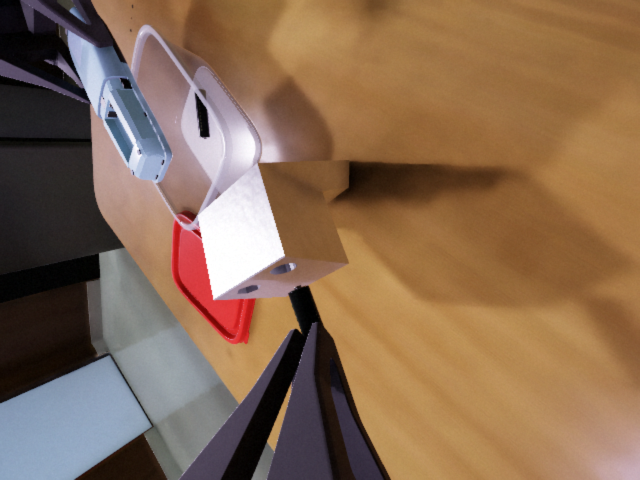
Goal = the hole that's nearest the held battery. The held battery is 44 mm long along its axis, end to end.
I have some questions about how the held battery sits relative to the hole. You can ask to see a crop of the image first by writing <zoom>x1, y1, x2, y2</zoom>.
<zoom>230, 240, 340, 350</zoom>
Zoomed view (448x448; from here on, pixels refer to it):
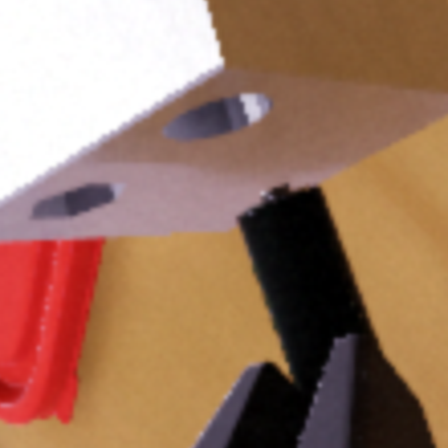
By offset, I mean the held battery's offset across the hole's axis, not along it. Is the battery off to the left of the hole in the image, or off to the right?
It's off to the right.
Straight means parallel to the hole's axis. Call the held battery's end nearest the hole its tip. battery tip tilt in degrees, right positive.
-4
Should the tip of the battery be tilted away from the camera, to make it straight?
Yes
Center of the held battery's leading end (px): (274, 188)
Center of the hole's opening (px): (218, 118)
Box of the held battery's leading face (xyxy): [232, 172, 314, 204]
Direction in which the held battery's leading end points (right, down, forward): [-0.35, -0.93, 0.13]
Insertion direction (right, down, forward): [-0.31, -0.88, 0.36]
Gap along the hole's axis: 10 mm
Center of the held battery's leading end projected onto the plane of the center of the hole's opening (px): (249, 108)
